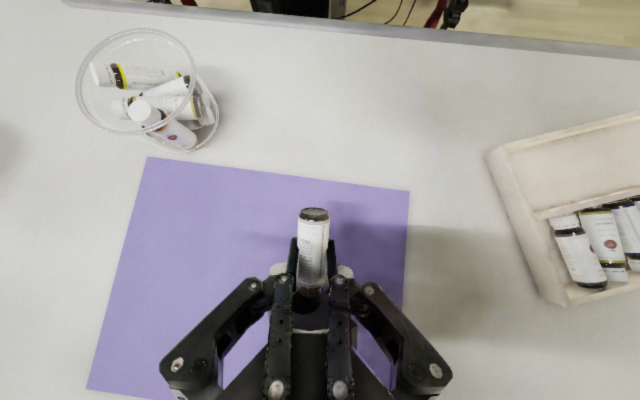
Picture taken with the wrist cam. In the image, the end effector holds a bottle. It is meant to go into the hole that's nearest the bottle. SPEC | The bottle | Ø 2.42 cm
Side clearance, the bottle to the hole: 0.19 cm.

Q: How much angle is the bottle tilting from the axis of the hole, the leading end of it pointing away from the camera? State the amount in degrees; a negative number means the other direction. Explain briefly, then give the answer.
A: Leading end at [310, 290]
50 mm back along its center line: [313, 235]
If it were straight, that would be at [306, 237]
The difference has a component of 1.6 px farther from the camera
At about 0.61 px/mm, that's 1.6 / 0.61 = 2.6 mm
Its rear end leans asin(2.6 / 50) = 3° that way, so its leading end points closer to the camera
Final answer: -3
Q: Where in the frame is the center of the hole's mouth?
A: [304, 301]
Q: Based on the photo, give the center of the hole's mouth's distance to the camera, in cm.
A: 20.5 cm
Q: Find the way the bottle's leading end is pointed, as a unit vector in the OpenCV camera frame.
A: [-0.06, 0.97, 0.25]
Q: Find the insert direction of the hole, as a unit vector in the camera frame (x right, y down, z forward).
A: [0.04, 0.95, 0.31]
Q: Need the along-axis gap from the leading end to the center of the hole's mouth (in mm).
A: 11.7 mm
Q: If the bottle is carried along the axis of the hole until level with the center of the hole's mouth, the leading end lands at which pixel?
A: [310, 301]
